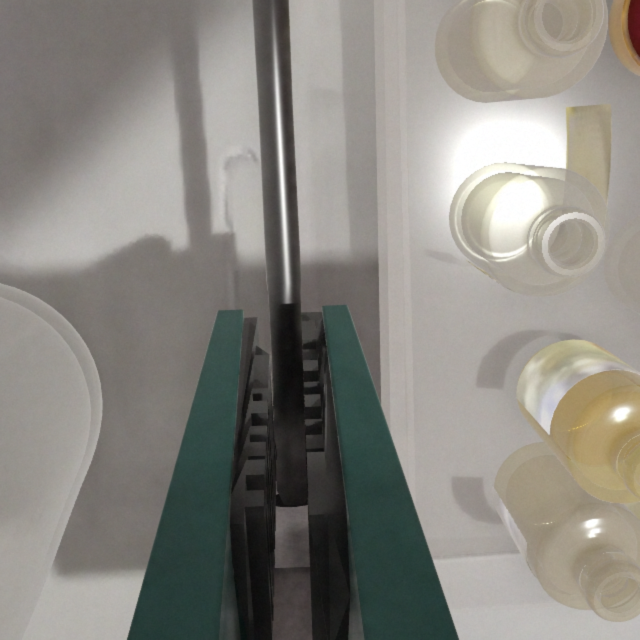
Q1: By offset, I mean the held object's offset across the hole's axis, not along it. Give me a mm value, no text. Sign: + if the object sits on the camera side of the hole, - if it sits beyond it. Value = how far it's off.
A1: 6
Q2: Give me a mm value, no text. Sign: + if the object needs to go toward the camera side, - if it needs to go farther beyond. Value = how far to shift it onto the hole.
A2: -6
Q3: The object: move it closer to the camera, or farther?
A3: Farther
